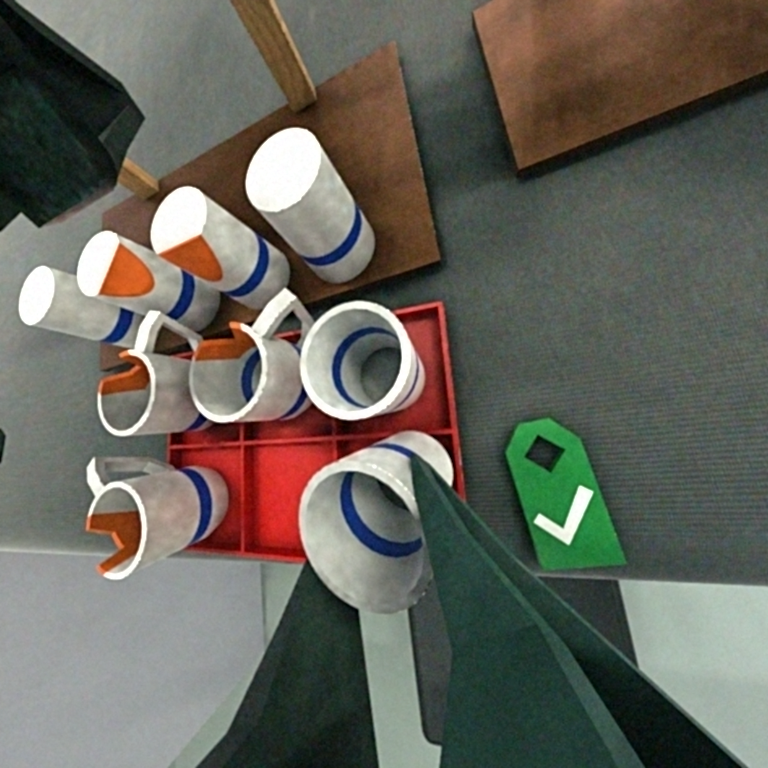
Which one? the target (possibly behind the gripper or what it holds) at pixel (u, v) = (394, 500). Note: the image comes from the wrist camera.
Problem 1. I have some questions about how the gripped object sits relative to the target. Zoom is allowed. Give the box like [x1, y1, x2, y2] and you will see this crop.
[230, 340, 550, 660]
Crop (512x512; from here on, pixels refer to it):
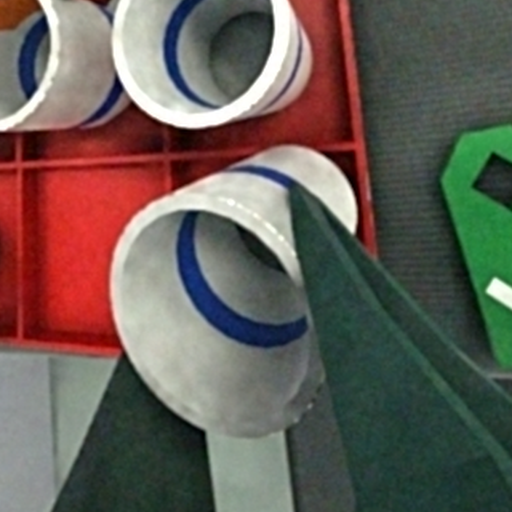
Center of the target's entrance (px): (263, 256)
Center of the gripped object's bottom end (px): (294, 206)
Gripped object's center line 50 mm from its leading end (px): (236, 276)
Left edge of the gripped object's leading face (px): (238, 200)
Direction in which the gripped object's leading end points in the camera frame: [0.39, -0.04, 0.92]
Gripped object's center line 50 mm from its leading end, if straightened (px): (255, 250)
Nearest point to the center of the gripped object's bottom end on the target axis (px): (260, 261)
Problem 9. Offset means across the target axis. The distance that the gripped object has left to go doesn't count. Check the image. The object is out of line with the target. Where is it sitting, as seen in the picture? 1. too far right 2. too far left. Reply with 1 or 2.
1
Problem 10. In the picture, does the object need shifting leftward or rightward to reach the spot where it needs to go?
It needs shifting leftward.
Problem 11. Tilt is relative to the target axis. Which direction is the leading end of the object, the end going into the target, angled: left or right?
right
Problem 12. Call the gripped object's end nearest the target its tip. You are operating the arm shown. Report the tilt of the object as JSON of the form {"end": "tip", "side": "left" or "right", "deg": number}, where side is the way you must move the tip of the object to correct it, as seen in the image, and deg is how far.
{"end": "tip", "side": "left", "deg": 6}
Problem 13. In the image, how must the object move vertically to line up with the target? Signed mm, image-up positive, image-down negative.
-20 mm
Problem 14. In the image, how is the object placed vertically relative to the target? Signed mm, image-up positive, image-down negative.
+20 mm
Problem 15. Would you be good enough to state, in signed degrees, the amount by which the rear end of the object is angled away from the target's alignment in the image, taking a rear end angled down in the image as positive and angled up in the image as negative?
+8°
